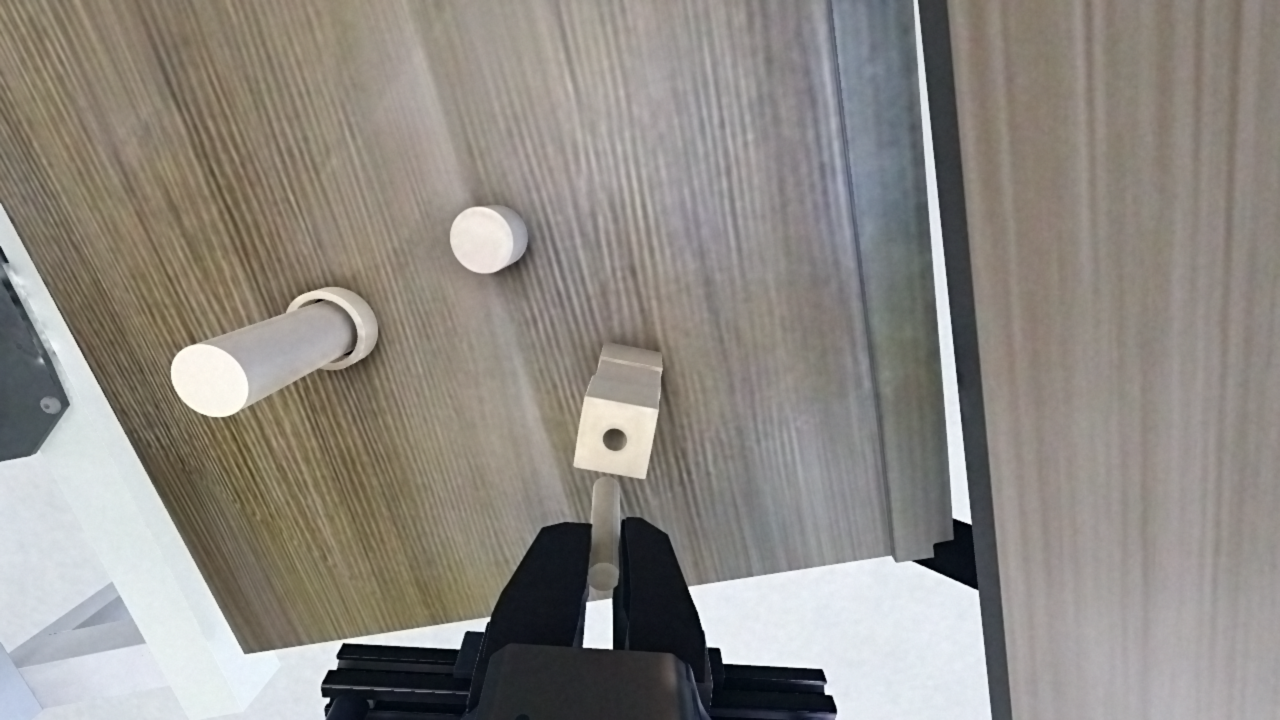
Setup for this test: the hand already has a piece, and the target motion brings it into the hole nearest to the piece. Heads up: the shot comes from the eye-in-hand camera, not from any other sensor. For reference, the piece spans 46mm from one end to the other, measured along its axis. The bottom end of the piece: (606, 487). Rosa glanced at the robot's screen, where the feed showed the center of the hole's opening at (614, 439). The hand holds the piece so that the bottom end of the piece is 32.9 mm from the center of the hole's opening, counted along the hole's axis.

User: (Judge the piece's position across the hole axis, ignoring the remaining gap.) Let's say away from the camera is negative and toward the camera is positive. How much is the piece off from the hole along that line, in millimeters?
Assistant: -2 mm
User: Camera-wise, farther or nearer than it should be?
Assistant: Farther
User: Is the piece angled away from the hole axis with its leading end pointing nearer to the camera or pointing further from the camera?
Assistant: Further
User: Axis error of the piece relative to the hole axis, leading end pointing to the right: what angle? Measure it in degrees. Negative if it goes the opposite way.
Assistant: -4
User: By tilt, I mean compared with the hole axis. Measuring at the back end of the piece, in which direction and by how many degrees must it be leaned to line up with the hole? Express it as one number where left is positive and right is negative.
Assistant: +4°
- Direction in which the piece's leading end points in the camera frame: [-0.04, -0.27, 0.96]
